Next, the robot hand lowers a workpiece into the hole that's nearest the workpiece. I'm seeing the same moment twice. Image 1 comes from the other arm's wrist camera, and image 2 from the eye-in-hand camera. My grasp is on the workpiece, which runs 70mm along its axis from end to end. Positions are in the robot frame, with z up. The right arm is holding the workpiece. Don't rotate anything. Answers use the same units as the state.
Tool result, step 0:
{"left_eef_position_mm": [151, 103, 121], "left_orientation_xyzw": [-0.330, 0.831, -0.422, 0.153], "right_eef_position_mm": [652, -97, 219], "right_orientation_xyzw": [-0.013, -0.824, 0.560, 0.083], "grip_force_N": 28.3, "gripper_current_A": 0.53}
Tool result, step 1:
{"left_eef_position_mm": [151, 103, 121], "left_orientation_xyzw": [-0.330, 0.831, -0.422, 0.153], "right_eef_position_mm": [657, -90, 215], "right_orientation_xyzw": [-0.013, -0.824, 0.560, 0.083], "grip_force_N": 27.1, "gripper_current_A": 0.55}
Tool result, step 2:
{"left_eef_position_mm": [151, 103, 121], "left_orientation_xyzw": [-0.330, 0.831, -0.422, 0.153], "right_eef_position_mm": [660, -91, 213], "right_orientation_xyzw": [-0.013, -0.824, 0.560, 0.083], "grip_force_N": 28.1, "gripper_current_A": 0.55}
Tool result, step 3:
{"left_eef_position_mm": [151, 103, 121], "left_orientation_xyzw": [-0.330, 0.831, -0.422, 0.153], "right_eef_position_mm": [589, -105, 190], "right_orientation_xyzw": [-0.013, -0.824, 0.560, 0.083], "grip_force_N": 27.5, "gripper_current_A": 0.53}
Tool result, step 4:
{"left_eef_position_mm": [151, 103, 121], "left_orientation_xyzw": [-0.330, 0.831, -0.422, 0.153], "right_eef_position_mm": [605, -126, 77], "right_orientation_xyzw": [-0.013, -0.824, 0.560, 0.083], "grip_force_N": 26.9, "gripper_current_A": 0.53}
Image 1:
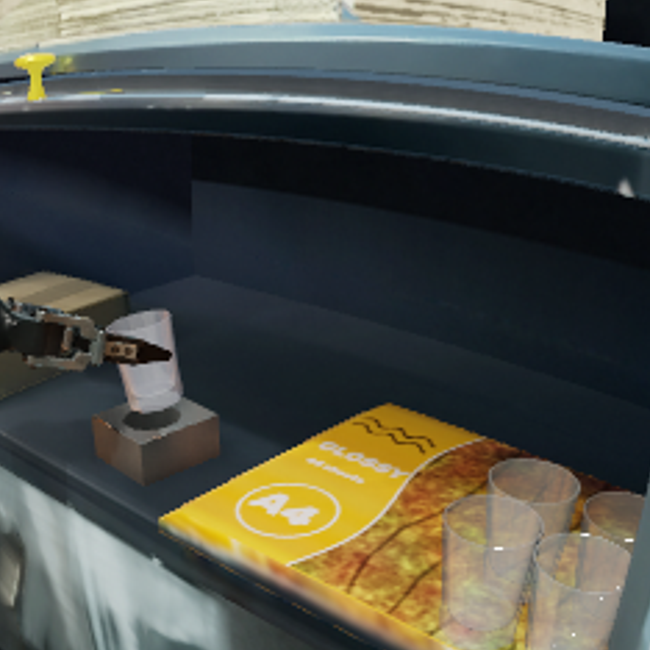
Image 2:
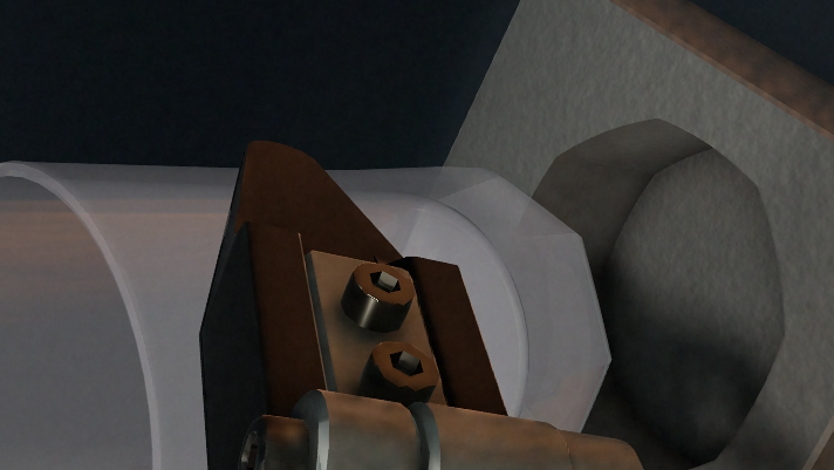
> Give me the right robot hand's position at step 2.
[660, -91, 213]

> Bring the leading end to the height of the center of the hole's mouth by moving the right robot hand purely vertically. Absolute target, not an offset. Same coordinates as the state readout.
[605, -126, 74]
